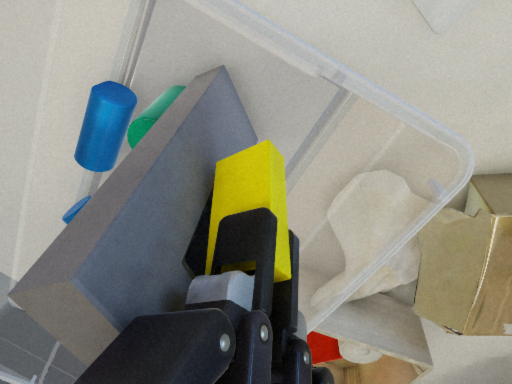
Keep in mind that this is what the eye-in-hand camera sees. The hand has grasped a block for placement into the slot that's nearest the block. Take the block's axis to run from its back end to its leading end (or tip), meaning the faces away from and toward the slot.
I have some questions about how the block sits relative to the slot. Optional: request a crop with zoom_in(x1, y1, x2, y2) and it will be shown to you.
zoom_in(40, 104, 320, 384)
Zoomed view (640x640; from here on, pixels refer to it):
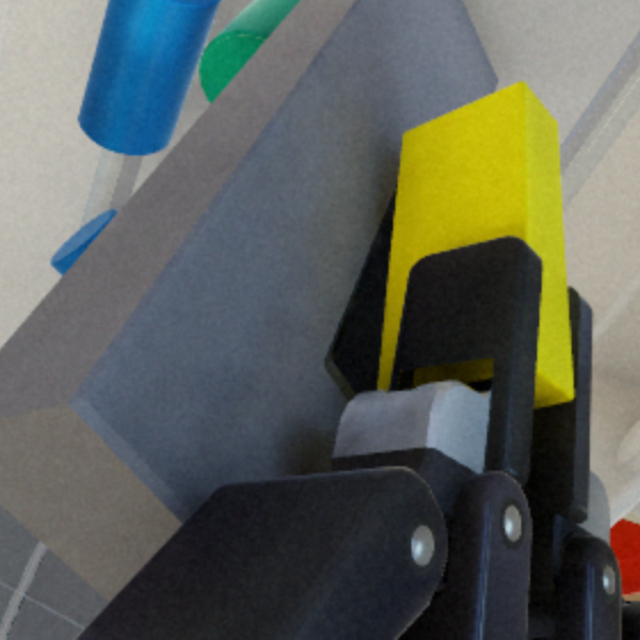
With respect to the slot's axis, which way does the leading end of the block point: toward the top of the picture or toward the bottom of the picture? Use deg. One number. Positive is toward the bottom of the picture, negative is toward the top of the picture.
4
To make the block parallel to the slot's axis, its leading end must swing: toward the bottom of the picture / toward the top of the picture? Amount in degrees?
Up, 4°
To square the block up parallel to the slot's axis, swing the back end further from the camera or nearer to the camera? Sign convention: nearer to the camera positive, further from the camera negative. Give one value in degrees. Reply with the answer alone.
-6
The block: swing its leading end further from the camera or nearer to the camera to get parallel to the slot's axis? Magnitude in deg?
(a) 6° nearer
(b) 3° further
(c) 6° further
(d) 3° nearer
a
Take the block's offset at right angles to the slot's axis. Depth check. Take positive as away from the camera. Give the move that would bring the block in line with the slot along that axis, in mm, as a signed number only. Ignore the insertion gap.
+7
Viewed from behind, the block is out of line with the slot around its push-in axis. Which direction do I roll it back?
Clockwise
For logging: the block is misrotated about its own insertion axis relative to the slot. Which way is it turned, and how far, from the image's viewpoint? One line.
counterclockwise 19 degrees
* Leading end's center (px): [412, 271]
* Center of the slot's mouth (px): [399, 274]
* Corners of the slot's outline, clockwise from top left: [412, 151], [448, 217], [383, 433], [329, 356]
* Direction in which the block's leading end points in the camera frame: [-0.85, 0.32, 0.42]
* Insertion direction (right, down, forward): [-0.91, 0.25, 0.32]
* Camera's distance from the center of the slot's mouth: 16.5 cm
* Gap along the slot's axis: 6 mm
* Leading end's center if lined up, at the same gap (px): [427, 267]
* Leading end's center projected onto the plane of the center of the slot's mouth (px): [383, 278]
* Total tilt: 8°
